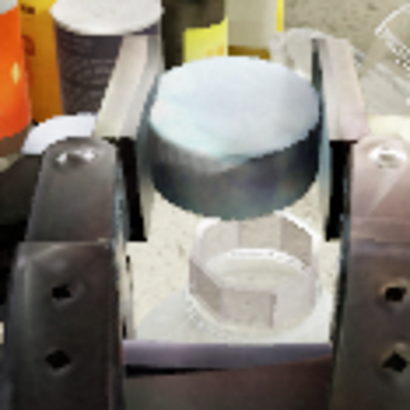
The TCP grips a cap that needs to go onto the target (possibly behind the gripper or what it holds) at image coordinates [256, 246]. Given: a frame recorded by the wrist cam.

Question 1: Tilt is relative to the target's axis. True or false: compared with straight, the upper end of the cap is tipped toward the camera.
True
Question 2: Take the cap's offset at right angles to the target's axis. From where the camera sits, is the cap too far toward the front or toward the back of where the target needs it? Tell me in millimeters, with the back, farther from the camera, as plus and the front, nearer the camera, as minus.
+2.1 mm
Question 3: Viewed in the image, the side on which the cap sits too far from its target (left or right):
Left
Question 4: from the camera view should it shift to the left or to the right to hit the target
to the right
